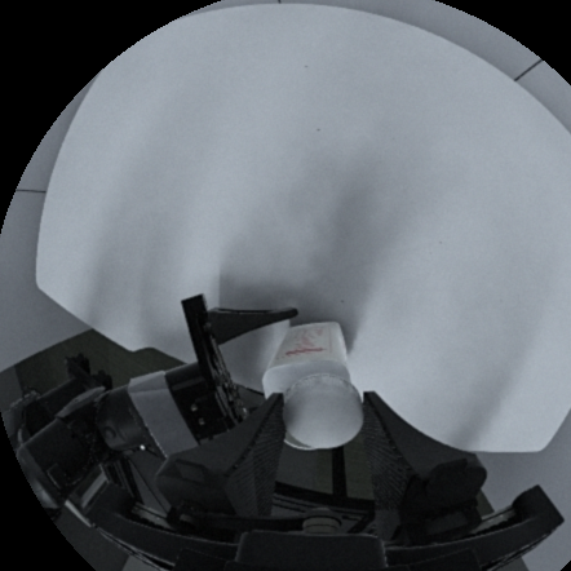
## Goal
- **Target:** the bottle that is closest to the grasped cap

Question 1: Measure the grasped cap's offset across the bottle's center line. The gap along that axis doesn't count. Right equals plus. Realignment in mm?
-8.6 mm
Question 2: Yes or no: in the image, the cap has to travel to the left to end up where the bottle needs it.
Yes
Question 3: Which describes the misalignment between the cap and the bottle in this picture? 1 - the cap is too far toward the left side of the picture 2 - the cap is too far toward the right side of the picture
2
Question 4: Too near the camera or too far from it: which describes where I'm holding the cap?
Too near the camera.
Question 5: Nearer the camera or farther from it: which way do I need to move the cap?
Farther from it.
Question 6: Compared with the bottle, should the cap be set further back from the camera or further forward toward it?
Further back
